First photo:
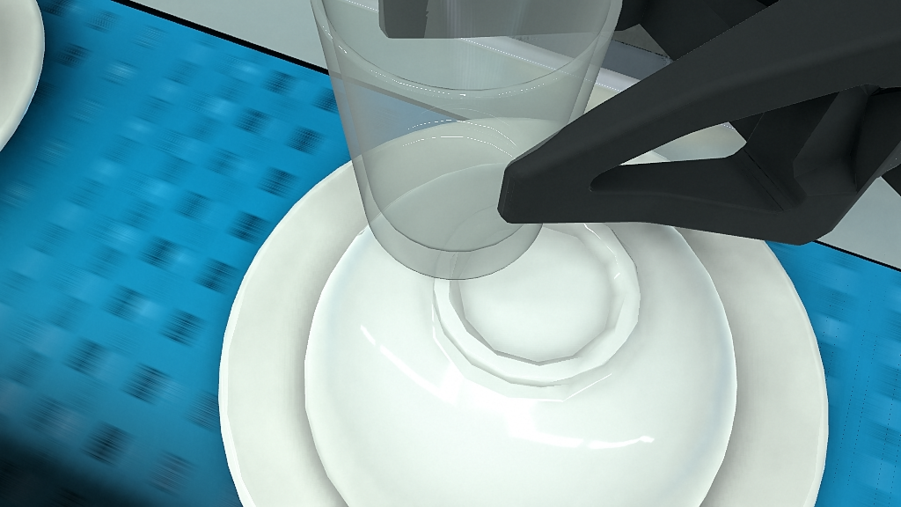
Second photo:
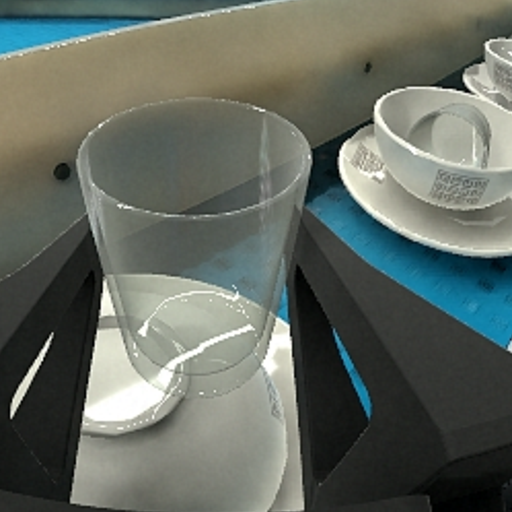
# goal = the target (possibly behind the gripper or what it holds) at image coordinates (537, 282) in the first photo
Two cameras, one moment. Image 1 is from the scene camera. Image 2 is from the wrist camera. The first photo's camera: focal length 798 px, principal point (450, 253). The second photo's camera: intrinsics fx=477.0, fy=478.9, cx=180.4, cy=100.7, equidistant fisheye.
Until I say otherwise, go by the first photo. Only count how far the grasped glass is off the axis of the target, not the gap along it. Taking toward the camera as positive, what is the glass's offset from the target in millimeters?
-15.3 mm

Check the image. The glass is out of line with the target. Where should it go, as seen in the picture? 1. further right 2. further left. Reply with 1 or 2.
1

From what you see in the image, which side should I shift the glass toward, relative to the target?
The right
